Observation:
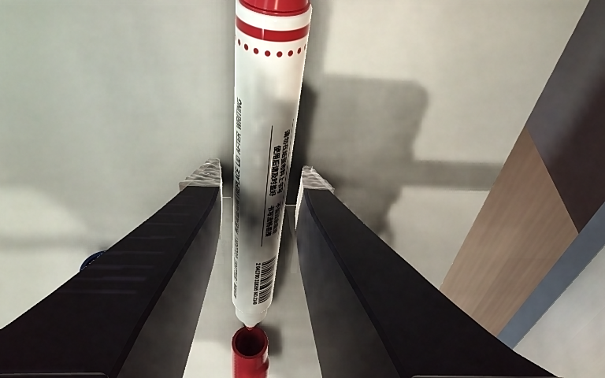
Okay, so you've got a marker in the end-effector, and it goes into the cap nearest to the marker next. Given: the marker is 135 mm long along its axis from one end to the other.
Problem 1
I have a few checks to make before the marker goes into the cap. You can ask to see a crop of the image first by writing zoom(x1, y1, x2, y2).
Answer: zoom(200, 250, 310, 360)
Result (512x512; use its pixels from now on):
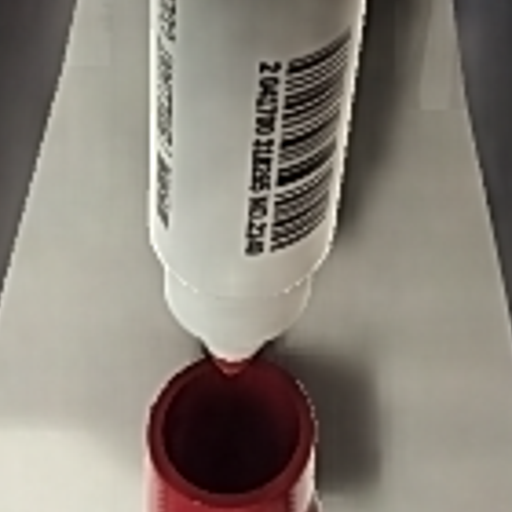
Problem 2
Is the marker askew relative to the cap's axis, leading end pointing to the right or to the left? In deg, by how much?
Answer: Left, 1 deg
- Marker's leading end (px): x=231, y=367
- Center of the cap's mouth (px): x=231, y=428
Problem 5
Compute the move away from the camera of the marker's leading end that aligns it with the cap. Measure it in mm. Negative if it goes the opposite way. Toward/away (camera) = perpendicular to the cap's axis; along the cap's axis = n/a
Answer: -2.2
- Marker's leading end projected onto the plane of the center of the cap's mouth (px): x=229, y=405
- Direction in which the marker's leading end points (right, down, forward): [-0.12, 0.72, 0.68]
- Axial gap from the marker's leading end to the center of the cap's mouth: 6.6 mm
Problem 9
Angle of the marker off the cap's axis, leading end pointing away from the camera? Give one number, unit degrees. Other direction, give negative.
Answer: 1
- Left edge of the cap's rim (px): x=161, y=427
